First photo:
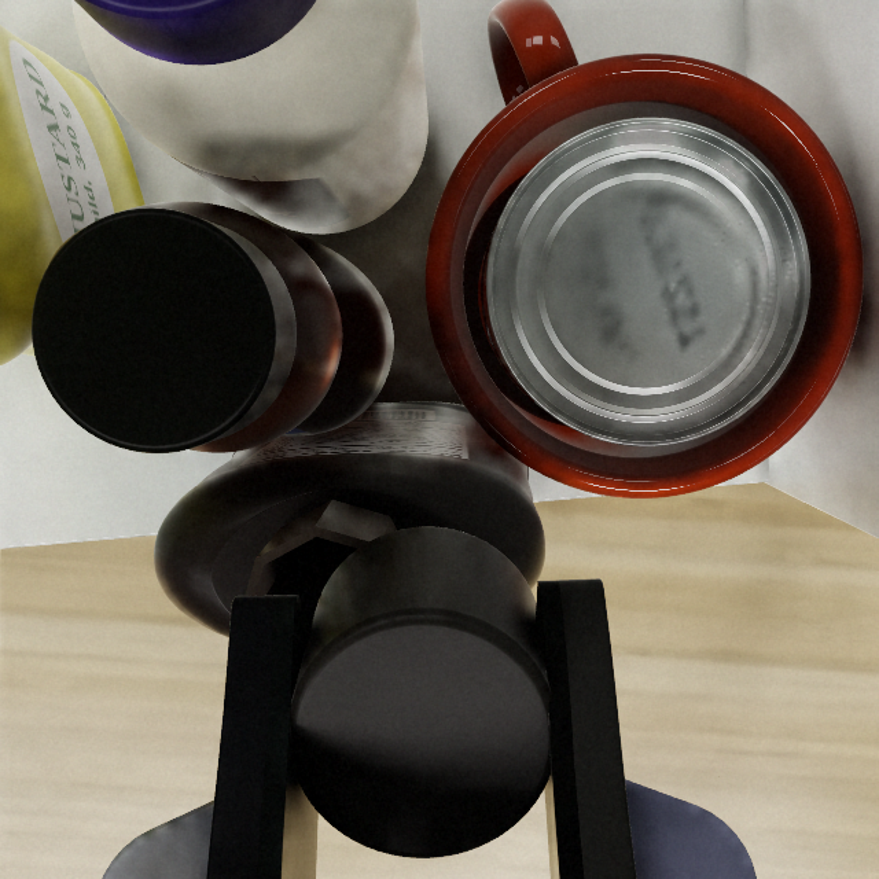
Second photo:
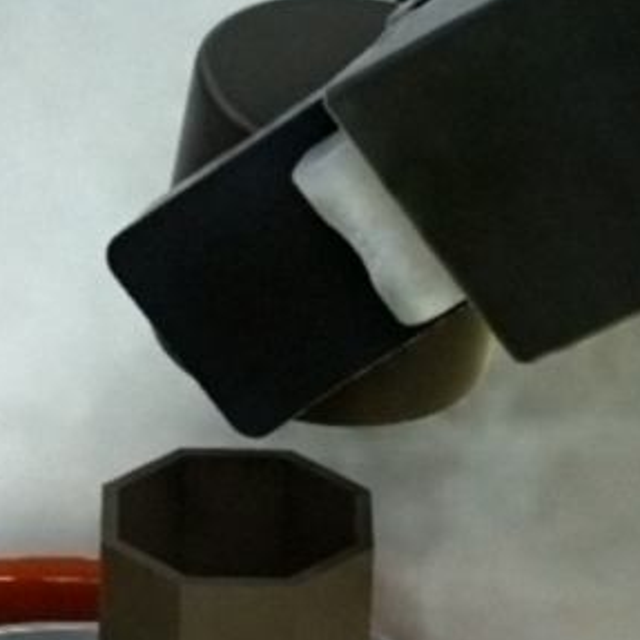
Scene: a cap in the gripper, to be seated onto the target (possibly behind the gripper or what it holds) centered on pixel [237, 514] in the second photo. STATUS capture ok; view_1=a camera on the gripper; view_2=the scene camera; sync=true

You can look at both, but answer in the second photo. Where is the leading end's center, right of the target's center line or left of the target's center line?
right

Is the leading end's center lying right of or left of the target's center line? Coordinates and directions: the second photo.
right

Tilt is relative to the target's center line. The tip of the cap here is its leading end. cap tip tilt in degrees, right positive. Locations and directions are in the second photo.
-7

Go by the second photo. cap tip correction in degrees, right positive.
7

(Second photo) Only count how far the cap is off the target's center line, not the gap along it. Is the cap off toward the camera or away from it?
away

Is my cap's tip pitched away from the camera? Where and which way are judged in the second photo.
Yes.
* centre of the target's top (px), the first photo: (326, 613)
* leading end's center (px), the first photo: (426, 635)
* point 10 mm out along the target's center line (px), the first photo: (318, 633)
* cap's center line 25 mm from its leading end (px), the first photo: (422, 730)
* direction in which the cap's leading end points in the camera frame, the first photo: [0.01, -0.23, 0.97]
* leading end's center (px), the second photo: (317, 333)
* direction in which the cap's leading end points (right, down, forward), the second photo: [-0.13, 0.84, 0.52]
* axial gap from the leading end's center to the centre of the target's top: 11 mm
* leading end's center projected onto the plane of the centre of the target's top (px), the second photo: (314, 443)
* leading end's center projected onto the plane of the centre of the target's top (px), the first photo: (428, 613)

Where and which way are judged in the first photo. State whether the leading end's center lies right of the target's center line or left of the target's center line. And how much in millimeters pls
right, 14 mm
